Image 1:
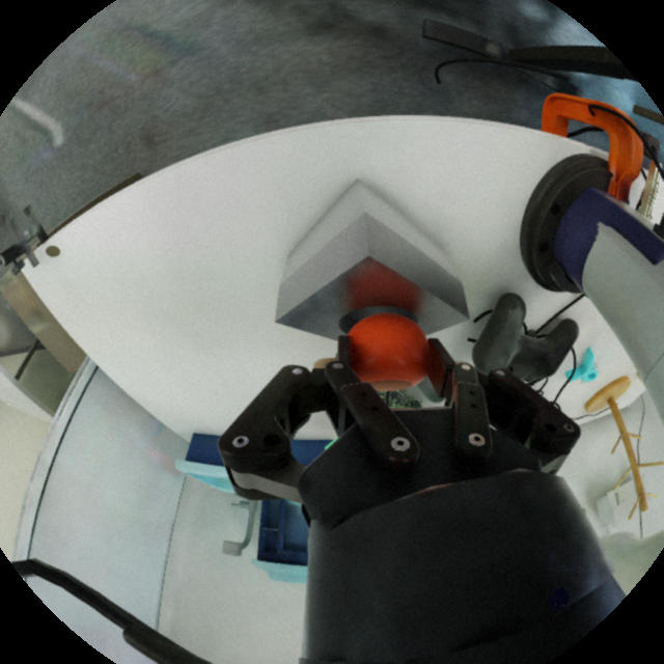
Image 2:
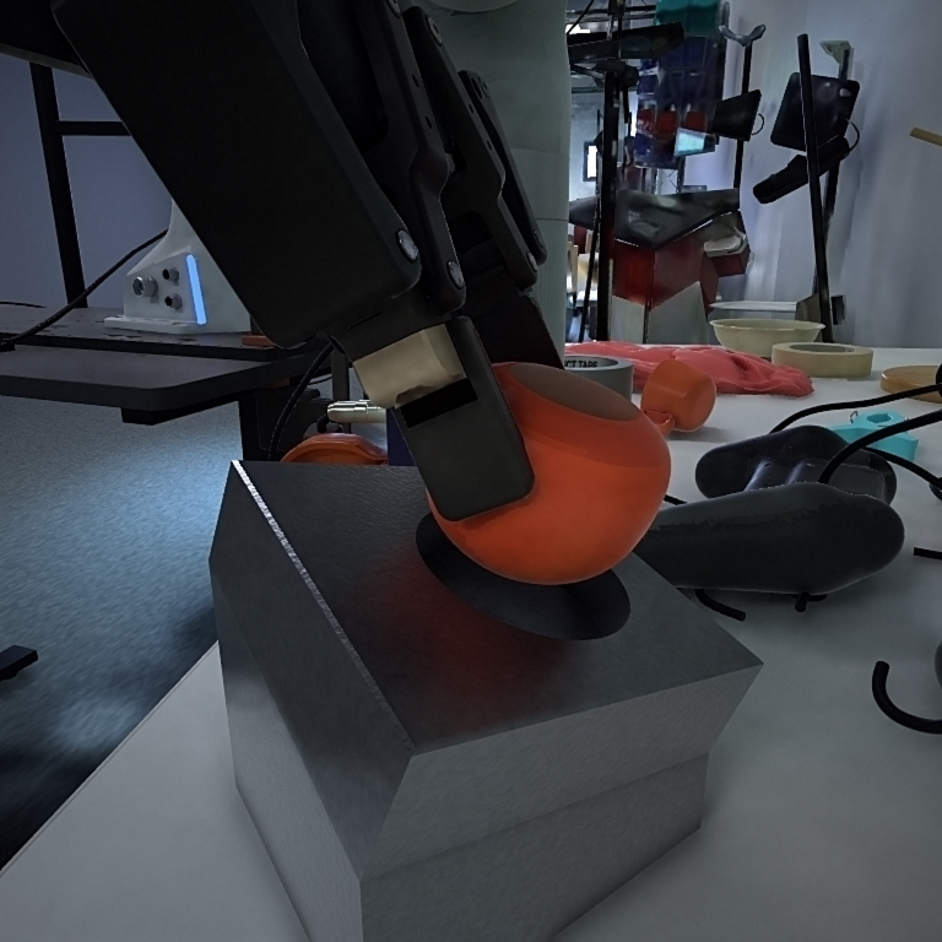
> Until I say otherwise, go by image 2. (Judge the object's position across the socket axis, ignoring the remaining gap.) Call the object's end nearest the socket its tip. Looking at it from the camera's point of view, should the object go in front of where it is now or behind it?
front
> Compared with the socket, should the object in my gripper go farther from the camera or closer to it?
It should go closer to the camera.
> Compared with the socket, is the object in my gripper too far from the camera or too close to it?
It's too far from the camera.
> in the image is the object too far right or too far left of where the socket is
too far left
